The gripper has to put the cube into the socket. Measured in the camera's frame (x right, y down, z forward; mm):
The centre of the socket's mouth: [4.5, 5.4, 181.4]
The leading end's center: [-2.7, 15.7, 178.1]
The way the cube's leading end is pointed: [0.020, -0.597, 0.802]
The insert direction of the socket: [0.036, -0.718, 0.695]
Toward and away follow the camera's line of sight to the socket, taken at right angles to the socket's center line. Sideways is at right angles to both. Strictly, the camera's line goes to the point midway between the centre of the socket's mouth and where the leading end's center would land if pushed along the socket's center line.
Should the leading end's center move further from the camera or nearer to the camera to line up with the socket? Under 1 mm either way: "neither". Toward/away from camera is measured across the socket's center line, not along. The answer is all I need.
Nearer
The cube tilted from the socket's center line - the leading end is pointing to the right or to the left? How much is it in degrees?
Left, 1 deg
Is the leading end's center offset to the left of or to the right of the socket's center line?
Left
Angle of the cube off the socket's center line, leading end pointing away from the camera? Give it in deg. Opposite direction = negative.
9
